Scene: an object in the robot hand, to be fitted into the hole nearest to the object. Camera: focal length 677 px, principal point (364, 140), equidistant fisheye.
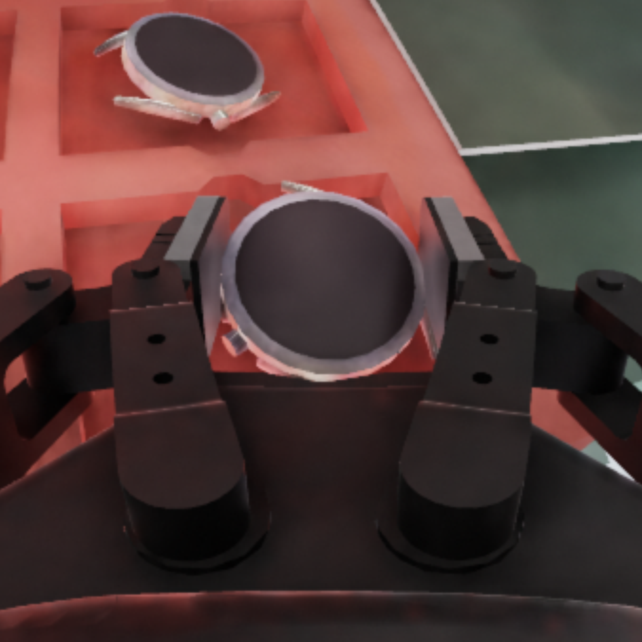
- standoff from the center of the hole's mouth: 4.0 mm
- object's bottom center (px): (319, 295)
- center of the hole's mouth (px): (263, 303)
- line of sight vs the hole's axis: 32.7°
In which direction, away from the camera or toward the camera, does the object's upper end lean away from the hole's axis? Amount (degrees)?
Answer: 6.4° toward
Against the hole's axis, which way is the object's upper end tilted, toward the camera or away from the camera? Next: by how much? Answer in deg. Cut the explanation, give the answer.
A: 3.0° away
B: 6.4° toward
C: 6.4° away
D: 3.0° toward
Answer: B
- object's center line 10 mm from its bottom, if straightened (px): (326, 271)
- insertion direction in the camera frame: [-0.22, 0.71, 0.67]
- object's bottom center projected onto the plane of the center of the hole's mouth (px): (316, 304)
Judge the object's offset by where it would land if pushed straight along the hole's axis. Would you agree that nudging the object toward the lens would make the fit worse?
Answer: No
